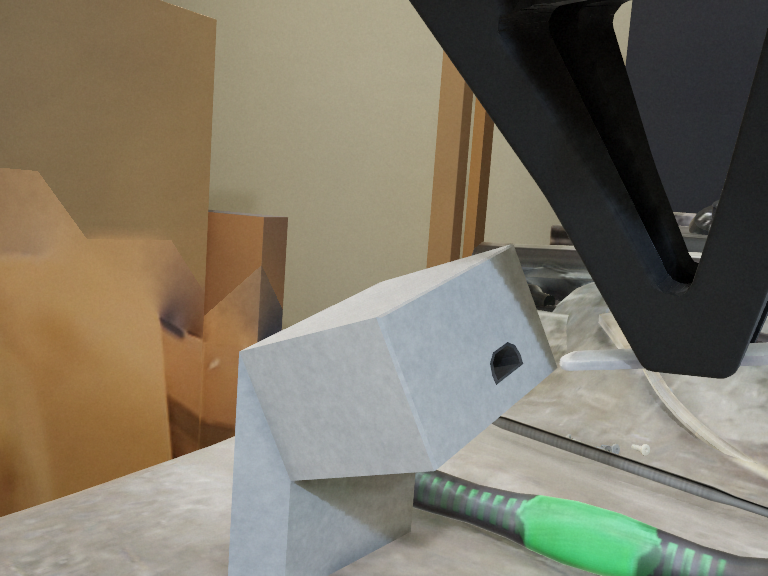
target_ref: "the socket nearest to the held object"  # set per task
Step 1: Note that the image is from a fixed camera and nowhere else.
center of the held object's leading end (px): (560, 359)
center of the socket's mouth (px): (505, 360)
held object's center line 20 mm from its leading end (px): (668, 355)
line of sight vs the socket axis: 55 deg
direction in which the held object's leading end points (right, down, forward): [-0.76, 0.09, 0.64]
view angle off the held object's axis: 62 deg
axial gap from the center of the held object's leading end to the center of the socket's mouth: 11 mm
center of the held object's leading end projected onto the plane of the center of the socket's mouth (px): (513, 367)

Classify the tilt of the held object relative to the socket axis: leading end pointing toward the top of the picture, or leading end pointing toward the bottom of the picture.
up

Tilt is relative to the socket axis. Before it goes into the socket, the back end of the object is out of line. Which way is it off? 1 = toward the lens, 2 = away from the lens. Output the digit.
2

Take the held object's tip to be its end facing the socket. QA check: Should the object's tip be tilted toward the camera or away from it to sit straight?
The tip should be tilted 3° away from the camera.

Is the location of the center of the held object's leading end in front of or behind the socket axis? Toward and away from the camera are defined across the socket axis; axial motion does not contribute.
behind
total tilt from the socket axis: 7 deg
